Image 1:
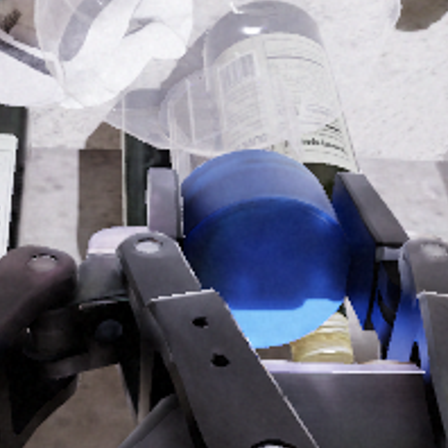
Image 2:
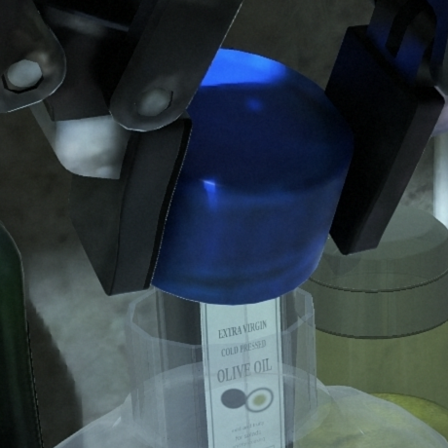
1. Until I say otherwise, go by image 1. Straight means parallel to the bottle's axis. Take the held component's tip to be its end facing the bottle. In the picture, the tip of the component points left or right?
left

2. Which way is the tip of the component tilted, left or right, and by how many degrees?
Left, 3 degrees

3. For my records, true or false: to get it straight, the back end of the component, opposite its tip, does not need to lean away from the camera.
False

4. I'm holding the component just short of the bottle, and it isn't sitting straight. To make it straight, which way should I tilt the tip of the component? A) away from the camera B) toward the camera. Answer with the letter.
B

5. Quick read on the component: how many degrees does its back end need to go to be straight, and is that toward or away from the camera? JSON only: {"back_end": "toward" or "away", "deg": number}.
{"back_end": "away", "deg": 26}

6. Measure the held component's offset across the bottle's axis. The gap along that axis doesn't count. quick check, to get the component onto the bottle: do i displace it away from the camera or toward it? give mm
toward the camera, 0.6 mm

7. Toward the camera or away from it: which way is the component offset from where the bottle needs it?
Away

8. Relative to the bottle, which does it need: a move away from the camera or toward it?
toward
